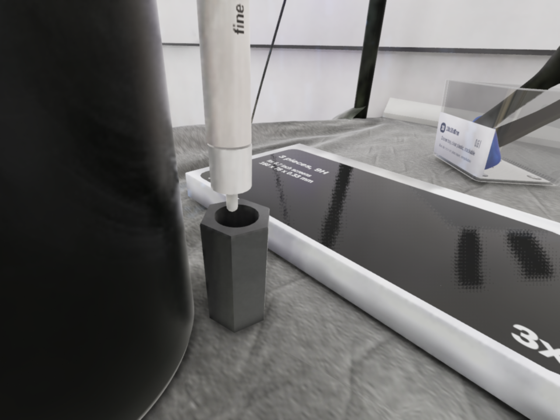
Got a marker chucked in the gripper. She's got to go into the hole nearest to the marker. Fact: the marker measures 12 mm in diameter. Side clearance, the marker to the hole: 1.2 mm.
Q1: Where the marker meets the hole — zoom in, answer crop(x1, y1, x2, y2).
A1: crop(110, 60, 340, 290)
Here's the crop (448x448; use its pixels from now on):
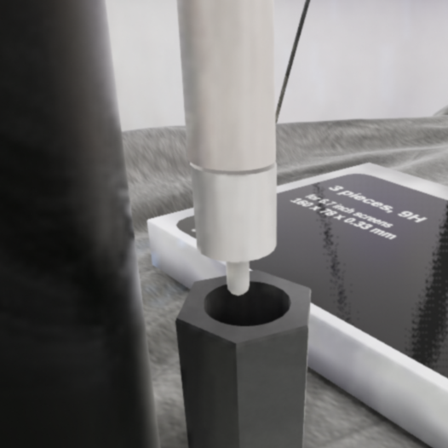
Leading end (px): (238, 293)
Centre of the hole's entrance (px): (247, 302)
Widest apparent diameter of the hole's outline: 87 px
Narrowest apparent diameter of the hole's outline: 45 px
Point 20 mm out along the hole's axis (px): (245, 186)
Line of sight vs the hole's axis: 58.8°
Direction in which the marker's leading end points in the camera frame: [-0.06, 0.86, 0.51]
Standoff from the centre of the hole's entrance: 3.0 mm
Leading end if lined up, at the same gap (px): (247, 286)
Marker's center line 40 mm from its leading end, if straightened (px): (230, 9)
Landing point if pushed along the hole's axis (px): (239, 310)
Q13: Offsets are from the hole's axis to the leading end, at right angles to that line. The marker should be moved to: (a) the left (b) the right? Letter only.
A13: b
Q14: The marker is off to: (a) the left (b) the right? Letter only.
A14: a
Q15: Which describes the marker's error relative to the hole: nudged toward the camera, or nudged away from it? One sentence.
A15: It's nudged toward the camera.
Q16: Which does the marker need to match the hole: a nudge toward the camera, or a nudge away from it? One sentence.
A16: It needs a nudge away from the camera.
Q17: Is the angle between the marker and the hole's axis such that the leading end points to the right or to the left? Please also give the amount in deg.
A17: Right, 0.4°
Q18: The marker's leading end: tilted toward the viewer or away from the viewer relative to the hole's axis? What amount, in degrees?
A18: Away, 0.5°
